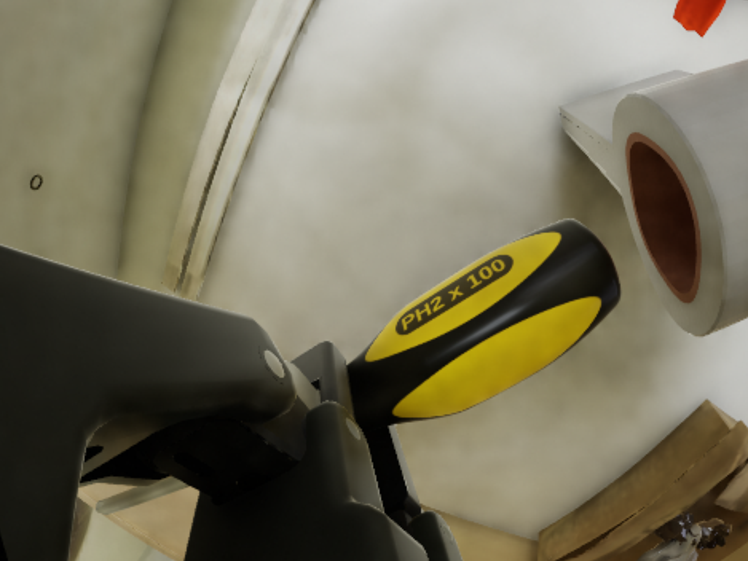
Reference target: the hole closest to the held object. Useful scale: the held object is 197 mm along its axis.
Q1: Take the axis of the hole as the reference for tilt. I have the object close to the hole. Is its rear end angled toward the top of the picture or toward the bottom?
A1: Bottom
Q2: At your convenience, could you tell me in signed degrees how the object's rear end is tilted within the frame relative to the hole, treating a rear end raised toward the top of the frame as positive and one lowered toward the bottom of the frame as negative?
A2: -15°
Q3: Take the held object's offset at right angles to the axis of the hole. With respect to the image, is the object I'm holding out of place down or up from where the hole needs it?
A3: down
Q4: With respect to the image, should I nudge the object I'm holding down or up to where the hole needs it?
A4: up
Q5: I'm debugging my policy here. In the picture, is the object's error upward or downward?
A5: Downward
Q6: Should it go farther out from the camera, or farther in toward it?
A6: Farther in toward the camera, 9.9 mm.
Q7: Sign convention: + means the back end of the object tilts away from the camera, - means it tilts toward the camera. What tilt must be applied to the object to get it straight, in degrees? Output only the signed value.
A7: +5
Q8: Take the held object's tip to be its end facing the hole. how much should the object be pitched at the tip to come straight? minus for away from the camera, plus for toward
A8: +5°
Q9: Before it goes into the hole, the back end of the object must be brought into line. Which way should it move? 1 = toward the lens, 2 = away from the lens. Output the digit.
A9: 2
